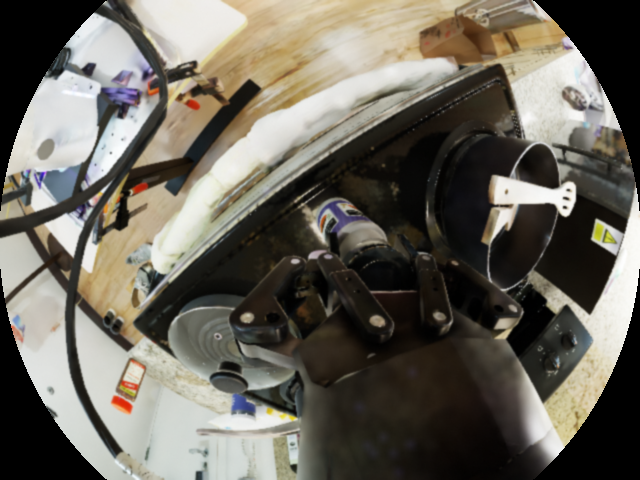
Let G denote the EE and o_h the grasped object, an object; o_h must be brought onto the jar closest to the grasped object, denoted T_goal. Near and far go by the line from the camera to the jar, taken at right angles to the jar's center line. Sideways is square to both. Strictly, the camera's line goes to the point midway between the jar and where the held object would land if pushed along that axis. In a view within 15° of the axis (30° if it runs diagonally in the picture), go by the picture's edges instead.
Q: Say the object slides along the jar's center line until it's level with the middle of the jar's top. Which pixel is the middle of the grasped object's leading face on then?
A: [363, 262]
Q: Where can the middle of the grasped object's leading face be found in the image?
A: [371, 274]
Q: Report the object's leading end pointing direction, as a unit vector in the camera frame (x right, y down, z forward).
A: [0.00, -0.15, 0.99]
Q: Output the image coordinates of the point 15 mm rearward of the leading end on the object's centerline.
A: [377, 281]
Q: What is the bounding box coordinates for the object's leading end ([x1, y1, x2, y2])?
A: [338, 241, 402, 304]
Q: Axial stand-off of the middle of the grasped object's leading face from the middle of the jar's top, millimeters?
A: 15.5 mm
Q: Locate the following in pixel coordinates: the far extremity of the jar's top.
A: [381, 278]
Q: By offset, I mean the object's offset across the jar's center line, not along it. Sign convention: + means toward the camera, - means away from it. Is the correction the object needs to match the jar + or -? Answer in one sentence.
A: The correction is -.
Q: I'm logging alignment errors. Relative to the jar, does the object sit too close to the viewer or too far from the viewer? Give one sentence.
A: It sits too close to the viewer.
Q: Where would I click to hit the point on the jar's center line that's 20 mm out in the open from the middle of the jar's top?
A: [381, 276]
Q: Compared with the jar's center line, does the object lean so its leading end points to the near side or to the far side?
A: Far side
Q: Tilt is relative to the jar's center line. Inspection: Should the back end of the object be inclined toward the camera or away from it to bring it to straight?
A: The back end should be inclined 18.3° away from the camera.
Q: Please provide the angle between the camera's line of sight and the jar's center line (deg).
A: 37.6
